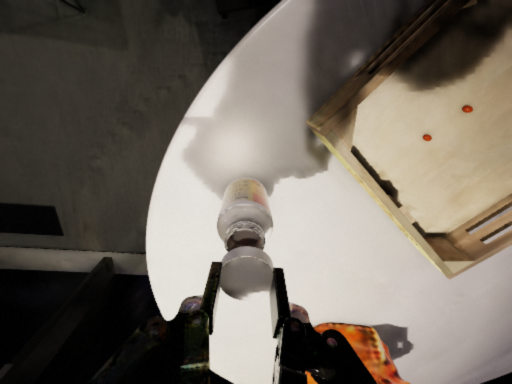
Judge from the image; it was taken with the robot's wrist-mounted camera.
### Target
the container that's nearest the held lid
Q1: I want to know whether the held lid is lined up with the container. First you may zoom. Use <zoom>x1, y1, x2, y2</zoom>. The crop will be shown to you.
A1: <zoom>170, 190, 270, 290</zoom>
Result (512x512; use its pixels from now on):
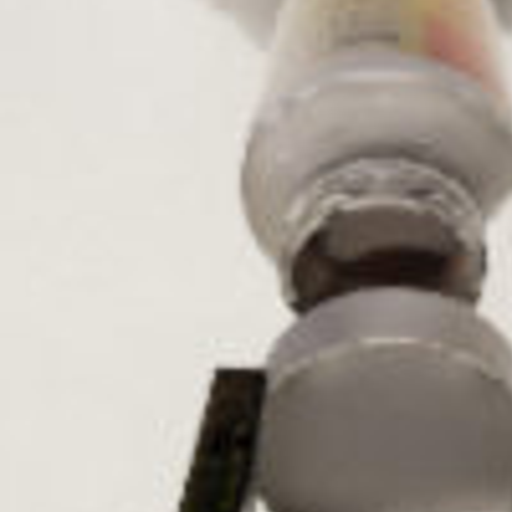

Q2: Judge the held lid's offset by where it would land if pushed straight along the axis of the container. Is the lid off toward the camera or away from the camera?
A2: toward the camera
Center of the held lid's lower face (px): (393, 402)
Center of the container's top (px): (382, 282)
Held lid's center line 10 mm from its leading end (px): (391, 453)
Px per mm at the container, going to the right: 5.8
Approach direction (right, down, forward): [-0.03, -0.43, 0.90]
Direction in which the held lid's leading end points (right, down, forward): [-0.02, -0.36, 0.93]
